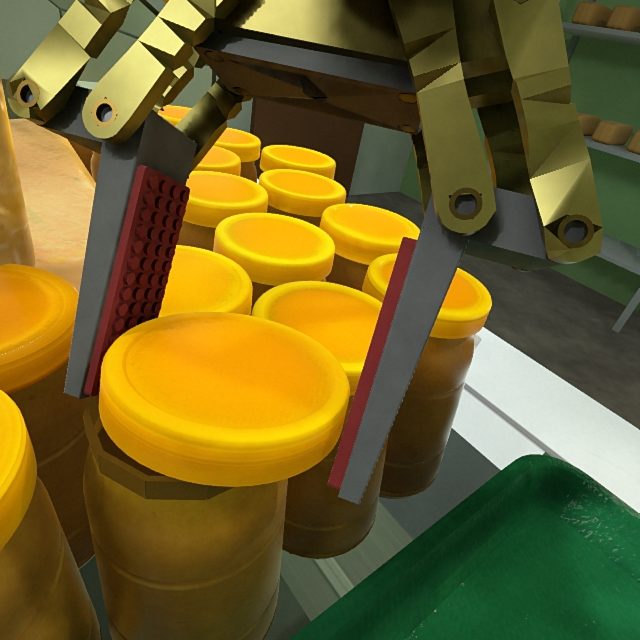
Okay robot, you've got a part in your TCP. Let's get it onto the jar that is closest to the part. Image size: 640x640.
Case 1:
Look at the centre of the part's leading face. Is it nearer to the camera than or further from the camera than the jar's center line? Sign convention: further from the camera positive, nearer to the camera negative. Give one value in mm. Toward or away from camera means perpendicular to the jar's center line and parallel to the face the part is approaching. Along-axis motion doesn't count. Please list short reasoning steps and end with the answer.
Lower end at (229,396), jar at (191,400)
Gap along the axis ≈ 9.6 mm
Pushed straight on, it lands at (226,423)
Its miss has a component of 22.1 px nearer to the camera
Scale that way ≈ 2.76 px/mm
Offset = 22.1 / 2.76 = 8.0 mm
Final answer: -8.0
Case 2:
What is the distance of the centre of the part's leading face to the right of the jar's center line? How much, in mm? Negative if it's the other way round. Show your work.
Lower end at (229,396), jar at (191,400)
Gap along the axis ≈ 9.6 mm
Pushed straight on, it lands at (226,423)
Its miss has a component of 36.8 px to the right
Scale that way ≈ 3.83 px/mm
Offset = 36.8 / 3.83 = 9.6 mm
Final answer: 9.6
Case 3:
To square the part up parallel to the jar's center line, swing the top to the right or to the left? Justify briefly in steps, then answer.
Lower end at (229,396)
10 mm back along its center line: (234,363)
If it were straight, that would be at (232,366)
The difference has a component of 2.4 px to the right
At about 4.21 px/mm, that's 2.4 / 4.21 = 0.6 mm
Its top leans asin(0.6 / 10) = 3° that way, so its lower end points to the left
Final answer: Left
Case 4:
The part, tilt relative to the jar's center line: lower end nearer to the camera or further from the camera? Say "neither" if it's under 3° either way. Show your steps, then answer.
Lower end at (229,396)
10 mm back along its center line: (234,363)
If it were straight, that would be at (232,366)
The difference has a component of 4.3 px further from the camera
At about 2.71 px/mm, that's 4.3 / 2.71 = 1.6 mm
Its top leans asin(1.6 / 10) = 9° that way, so its lower end points nearer to the camera
Final answer: Nearer
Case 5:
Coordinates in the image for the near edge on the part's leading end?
(230,486)
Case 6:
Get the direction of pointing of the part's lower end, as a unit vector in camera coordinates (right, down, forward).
[-0.21, 0.89, 0.40]
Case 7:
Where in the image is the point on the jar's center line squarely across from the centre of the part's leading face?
(192,374)
